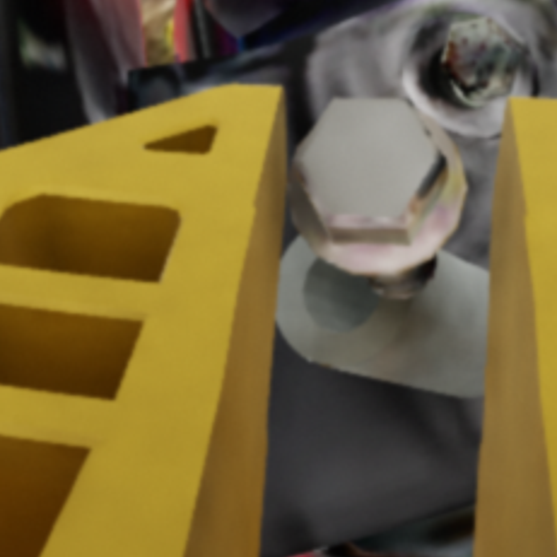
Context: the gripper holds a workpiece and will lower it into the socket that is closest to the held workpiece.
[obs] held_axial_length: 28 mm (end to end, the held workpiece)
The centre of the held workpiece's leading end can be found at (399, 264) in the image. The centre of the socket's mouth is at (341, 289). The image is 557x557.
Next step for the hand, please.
Tilt the workpiece's rear end 12° down in the image and 18° away from the camera, pivoting on its leading end. Move the workpiece 4.2 mm down in the image and 5.7 mm away from the camera. Then push it straight in.
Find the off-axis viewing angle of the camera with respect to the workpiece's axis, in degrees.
16
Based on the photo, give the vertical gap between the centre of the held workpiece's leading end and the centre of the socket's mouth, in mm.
1.9
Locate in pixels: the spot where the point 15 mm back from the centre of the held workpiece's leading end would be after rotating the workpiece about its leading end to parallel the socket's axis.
(320, 230)
